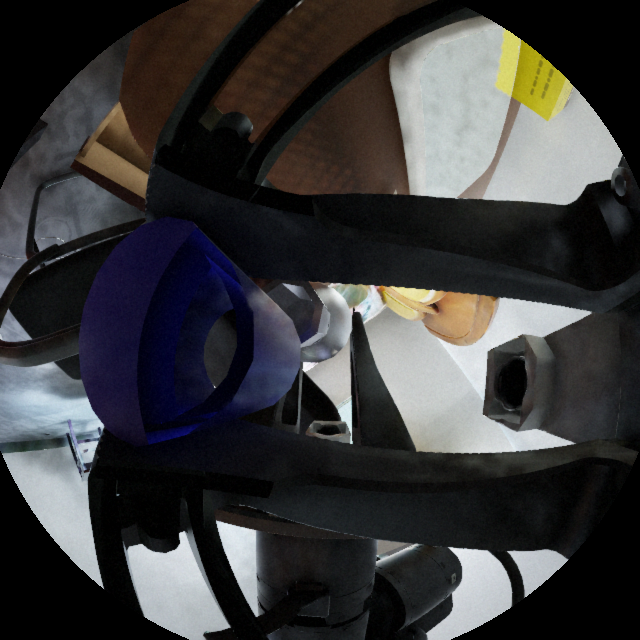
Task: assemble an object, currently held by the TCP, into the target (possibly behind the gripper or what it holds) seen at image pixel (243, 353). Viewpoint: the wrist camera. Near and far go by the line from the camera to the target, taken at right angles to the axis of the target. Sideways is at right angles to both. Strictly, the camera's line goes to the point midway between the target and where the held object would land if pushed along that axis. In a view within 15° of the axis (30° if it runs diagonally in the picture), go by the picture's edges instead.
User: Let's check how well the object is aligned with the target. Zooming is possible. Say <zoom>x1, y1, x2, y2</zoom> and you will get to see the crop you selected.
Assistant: <zoom>150, 100, 470, 420</zoom>
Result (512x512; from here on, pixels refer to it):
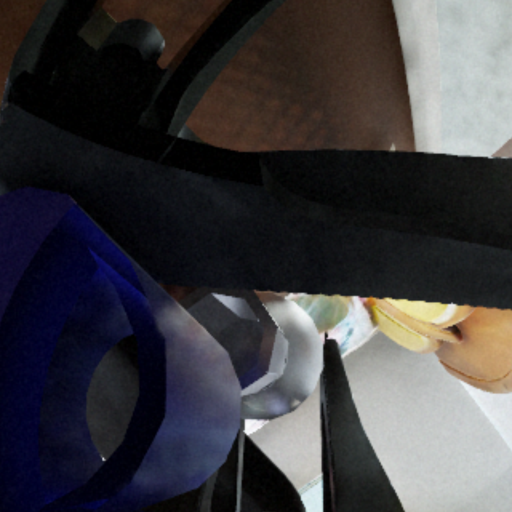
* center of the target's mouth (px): (150, 405)
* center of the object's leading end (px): (217, 338)
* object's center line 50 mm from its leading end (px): (270, 359)
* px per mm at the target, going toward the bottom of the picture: 10.3
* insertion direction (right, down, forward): [-0.12, -0.22, -0.97]
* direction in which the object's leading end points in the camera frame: [-0.12, -0.07, -0.99]
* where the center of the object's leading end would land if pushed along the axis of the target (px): (198, 320)
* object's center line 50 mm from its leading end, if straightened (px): (271, 390)
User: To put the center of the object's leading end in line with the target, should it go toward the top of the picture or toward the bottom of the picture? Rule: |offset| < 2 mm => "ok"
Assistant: down
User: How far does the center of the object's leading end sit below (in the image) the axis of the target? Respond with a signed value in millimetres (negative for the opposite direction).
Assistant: -9.4
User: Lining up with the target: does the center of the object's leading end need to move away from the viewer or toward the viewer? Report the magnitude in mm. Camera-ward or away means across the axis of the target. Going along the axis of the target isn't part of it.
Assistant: away, 0.4 mm
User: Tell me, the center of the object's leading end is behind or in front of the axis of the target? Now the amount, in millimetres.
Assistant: in front, 0.4 mm
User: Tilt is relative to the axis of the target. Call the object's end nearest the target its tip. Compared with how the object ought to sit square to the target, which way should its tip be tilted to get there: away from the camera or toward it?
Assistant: Away from the camera
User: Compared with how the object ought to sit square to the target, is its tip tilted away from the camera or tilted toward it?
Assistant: Toward it
